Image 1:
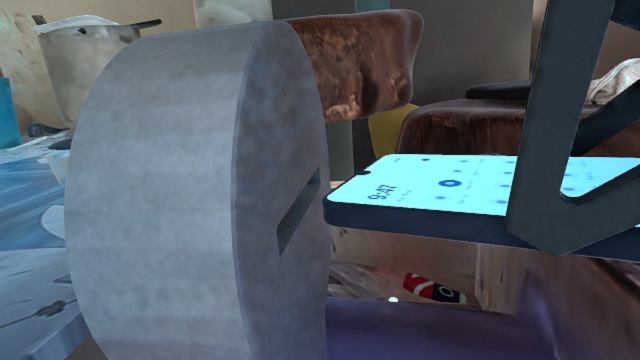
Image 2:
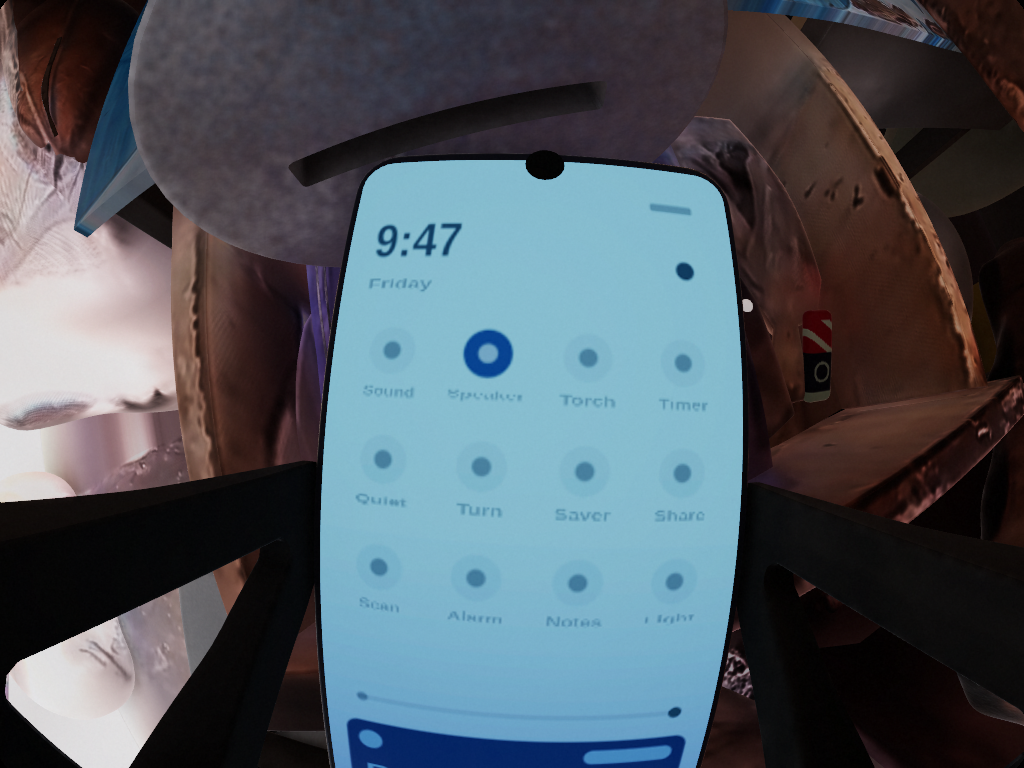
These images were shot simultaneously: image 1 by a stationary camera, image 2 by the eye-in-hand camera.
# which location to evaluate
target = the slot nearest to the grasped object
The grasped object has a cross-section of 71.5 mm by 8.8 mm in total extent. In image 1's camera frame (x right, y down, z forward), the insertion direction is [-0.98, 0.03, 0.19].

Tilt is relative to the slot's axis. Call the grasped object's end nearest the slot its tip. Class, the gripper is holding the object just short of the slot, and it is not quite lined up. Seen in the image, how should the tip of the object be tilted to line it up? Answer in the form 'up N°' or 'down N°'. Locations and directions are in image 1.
down 5°

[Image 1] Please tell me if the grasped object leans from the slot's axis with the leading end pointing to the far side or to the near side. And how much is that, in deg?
far side, 18°

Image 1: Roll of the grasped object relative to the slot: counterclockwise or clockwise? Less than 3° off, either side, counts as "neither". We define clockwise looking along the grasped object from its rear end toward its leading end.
neither

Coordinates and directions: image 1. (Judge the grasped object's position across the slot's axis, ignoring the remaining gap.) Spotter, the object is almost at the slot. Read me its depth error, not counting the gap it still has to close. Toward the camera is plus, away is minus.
-14.3 mm

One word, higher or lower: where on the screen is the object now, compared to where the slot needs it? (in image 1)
higher

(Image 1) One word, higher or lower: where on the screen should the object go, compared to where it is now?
lower
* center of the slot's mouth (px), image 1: [303, 201]
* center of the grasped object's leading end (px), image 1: [355, 182]
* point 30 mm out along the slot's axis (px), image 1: [381, 199]
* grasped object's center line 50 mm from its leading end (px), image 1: [484, 189]
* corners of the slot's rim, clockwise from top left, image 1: [319, 166], [320, 185], [279, 257], [275, 227]
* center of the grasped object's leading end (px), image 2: [544, 164]
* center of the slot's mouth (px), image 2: [448, 124]
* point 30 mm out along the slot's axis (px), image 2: [480, 235]
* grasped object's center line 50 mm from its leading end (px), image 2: [535, 424]
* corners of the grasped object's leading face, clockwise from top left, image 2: [379, 154], [709, 167], [695, 191], [391, 178]
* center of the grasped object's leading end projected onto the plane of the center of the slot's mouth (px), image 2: [518, 101]
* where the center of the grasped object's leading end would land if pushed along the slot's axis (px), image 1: [311, 183]
